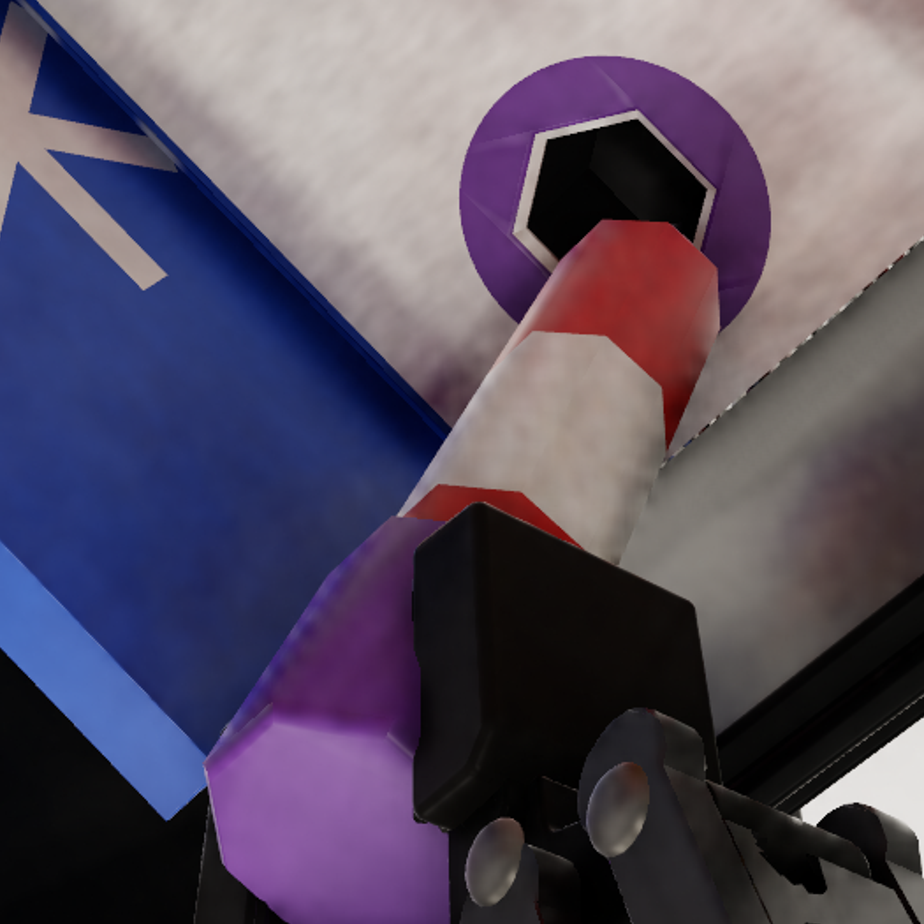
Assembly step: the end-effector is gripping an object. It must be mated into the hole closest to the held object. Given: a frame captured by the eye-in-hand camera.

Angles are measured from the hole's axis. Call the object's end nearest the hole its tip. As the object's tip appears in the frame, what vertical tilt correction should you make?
Tip tilted down

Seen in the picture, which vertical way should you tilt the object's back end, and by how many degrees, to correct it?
Up, 8°

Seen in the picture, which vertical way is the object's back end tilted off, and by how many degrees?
Down, 8°

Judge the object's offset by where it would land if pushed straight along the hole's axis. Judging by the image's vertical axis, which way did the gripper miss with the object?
Down

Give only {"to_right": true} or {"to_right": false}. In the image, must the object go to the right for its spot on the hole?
{"to_right": false}

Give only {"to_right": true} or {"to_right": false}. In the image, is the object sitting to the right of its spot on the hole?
{"to_right": true}
